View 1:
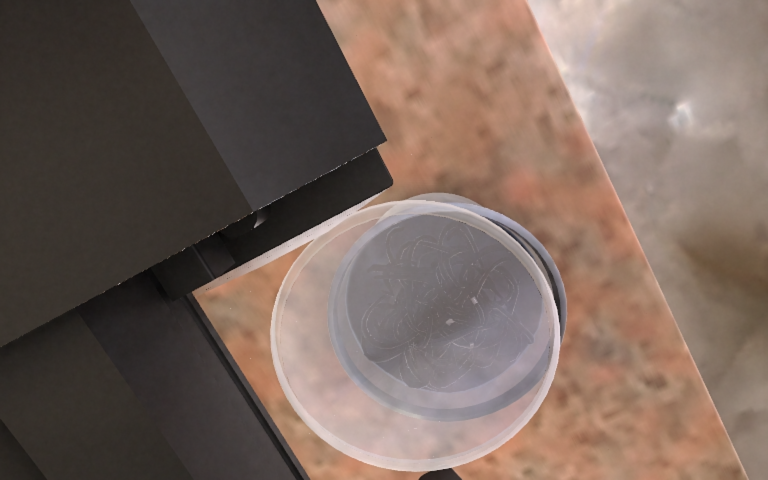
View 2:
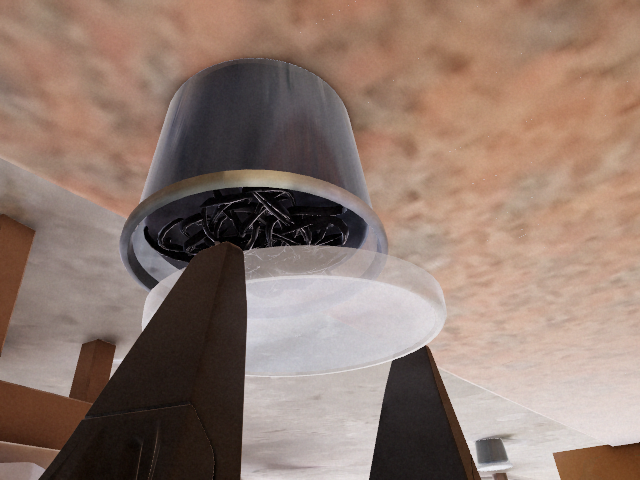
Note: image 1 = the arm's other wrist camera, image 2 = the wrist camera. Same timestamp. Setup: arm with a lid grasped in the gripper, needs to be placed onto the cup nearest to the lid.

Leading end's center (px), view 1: [412, 338]
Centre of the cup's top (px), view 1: [445, 321]
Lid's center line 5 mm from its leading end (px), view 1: [413, 345]
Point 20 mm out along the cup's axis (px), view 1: [450, 352]
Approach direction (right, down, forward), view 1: [0.06, -0.28, 0.96]
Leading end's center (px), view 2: [296, 317]
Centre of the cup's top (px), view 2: [258, 266]
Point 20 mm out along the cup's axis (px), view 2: [257, 328]
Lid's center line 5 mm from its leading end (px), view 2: [297, 333]
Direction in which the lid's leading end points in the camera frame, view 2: [-0.06, -0.86, 0.50]
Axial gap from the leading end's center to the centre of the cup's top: 16.8 mm
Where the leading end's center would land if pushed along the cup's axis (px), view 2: [295, 266]
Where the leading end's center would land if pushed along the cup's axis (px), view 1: [412, 313]
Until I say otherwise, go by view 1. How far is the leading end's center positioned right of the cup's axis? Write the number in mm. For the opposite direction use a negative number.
-10.4
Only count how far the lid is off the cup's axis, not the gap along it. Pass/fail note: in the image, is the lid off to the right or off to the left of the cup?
Off to the left
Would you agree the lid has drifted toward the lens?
Yes
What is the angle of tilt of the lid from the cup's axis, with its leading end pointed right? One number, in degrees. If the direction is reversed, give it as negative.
-1
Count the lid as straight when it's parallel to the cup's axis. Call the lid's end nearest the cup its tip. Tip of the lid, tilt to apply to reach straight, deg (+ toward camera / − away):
3°
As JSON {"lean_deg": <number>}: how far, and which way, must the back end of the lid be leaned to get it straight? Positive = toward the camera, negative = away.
{"lean_deg": -3}
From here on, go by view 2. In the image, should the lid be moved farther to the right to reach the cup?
No
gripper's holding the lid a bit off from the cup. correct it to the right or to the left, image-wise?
to the left
